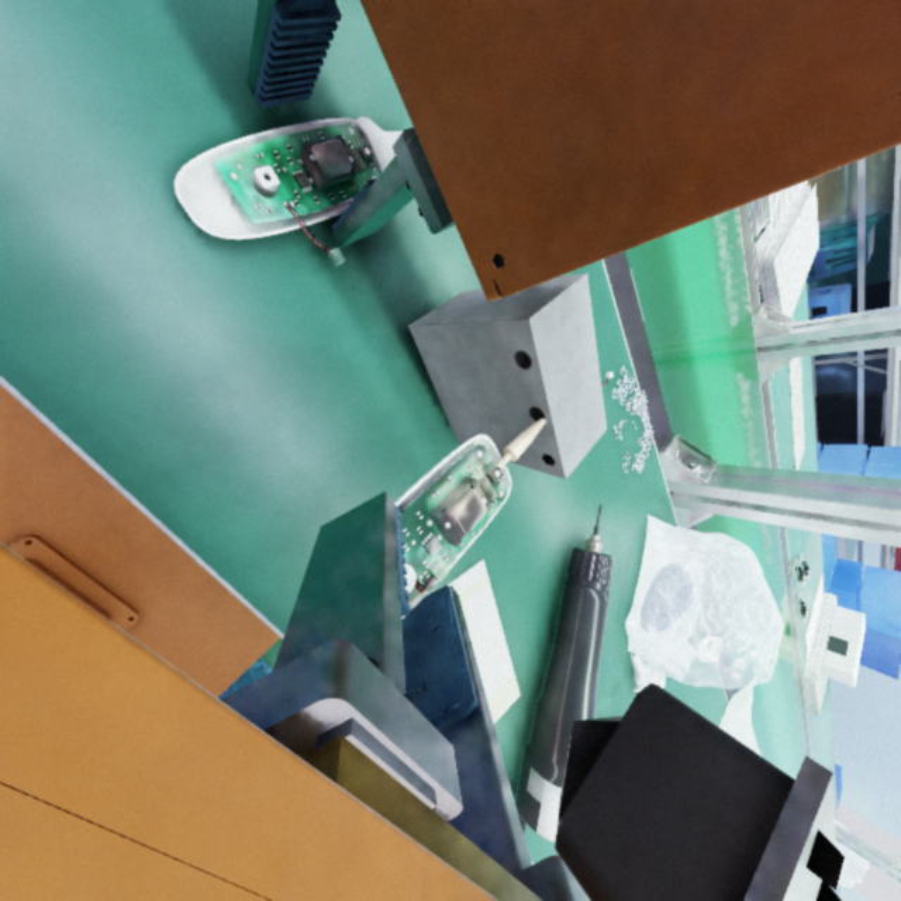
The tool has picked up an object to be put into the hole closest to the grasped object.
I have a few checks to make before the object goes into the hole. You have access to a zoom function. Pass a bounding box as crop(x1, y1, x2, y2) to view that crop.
crop(450, 360, 600, 510)
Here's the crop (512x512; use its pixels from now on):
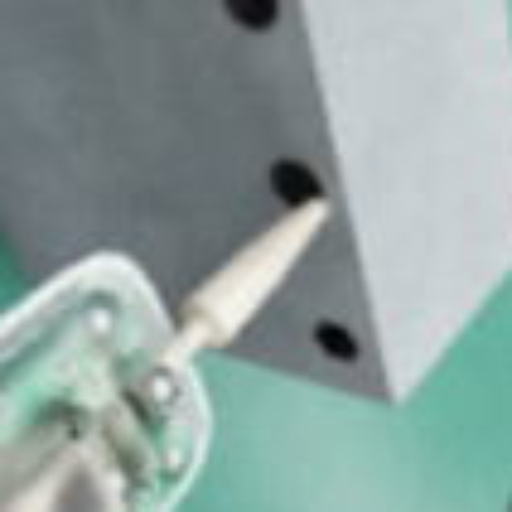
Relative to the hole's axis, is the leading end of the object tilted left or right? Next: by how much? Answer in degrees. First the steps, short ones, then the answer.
Leading end at (317, 206)
50 mm back along its center line: (65, 468)
If it were straight, that would be at (64, 468)
The difference has a component of 0.7 px right
At about 9.25 px/mm, that's 0.7 / 9.25 = 0.1 mm
Its tail end leans asin(0.1 / 50) = 0° that way
Answer: 0°
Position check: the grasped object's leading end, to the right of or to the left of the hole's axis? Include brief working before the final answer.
Leading end at (317, 206), hole at (296, 186)
Gap along the axis ≈ 1.5 mm
Pushed straight in, it lands at (323, 200)
Its miss has a component of 29.0 px right
Scale that way ≈ 7.85 px/mm
Offset = 29.0 / 7.85 = 3.7 mm
Answer: Right
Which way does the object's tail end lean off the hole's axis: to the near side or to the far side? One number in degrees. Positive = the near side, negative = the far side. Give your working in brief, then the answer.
Leading end at (317, 206)
50 mm back along its center line: (65, 468)
If it were straight, that would be at (64, 468)
The difference has a component of 1.8 px to the near side
At about 3.53 px/mm, that's 1.8 / 3.53 = 0.5 mm
Its tail end leans asin(0.5 / 50) = 1° that way, so its leading end points to the far side
Answer: 1
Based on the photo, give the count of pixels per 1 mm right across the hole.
7.8
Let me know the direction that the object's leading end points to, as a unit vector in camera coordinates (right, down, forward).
[0.66, -0.61, 0.44]
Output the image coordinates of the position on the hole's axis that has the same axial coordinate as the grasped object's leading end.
(290, 192)
